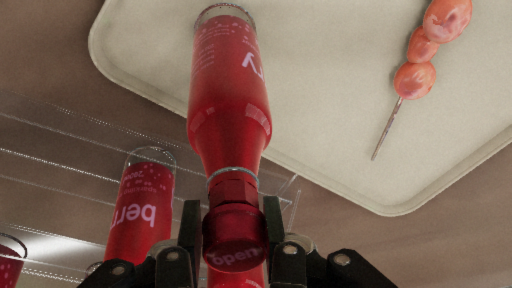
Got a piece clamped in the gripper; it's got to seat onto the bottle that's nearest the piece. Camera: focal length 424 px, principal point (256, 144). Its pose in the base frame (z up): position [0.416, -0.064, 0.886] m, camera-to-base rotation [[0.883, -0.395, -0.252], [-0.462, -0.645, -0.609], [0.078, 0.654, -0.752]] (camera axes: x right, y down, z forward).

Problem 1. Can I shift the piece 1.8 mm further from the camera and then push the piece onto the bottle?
No. That move goes the wrong way. Move the piece 1.8 mm nearer to the camera. Then guide it straight on.
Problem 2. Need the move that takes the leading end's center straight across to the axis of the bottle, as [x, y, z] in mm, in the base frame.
[0.9, 1.5, 0.0]
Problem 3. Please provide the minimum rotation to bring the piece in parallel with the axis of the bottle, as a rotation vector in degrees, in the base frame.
[0, 1, 0]
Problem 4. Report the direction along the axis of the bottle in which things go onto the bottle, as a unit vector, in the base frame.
[0.00, 0.00, -1.00]
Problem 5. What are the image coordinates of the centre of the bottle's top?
(234, 216)
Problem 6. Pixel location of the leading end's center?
(234, 224)
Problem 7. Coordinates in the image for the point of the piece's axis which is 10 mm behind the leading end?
(234, 242)
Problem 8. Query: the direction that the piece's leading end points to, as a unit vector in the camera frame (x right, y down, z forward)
[-0.06, -0.67, 0.74]
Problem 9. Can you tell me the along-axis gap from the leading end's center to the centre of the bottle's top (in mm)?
2.9
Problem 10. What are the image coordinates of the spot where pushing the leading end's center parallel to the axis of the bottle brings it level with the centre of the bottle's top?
(234, 219)
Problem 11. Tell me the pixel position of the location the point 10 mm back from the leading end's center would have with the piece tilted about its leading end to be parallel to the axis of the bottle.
(235, 242)
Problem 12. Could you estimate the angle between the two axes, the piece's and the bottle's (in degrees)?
1
